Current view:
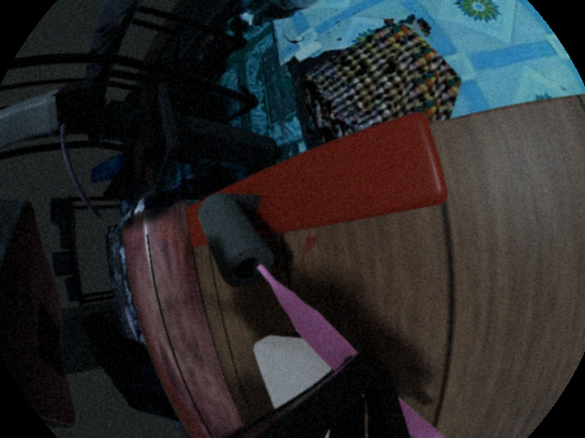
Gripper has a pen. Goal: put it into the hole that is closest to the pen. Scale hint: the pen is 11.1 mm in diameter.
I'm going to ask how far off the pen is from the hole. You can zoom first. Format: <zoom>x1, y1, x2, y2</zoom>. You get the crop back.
<zoom>210, 200, 340, 330</zoom>
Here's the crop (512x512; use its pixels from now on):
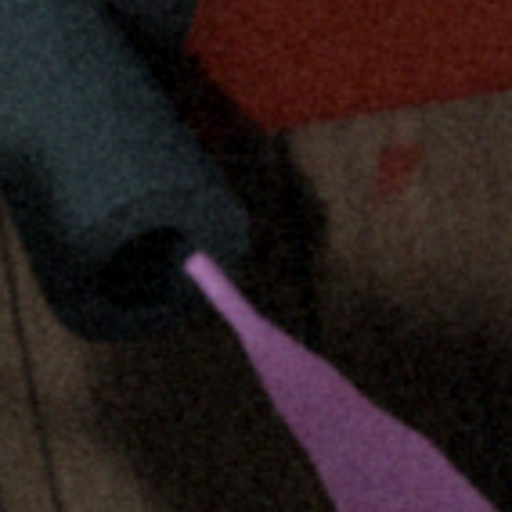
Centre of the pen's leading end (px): (195, 261)
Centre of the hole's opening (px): (152, 269)
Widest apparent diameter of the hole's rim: 116 px
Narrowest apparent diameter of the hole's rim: 71 px
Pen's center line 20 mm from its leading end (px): (316, 403)
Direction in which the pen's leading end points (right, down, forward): [-0.64, -0.63, 0.44]
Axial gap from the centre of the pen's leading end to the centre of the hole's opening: 4.3 mm
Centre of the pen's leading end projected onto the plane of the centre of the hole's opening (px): (179, 234)
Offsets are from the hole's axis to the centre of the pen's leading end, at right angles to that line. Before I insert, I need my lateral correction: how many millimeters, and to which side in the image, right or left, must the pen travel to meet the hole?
4.5 mm, left
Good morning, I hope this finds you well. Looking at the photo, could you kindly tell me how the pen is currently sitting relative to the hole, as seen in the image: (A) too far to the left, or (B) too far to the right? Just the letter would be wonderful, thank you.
B
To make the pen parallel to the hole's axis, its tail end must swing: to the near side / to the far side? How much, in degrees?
13 degrees to the near side
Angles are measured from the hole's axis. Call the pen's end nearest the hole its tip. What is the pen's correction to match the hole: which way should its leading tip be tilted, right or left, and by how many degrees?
Right, 7 degrees
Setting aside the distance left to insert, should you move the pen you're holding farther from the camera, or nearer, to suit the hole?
Farther
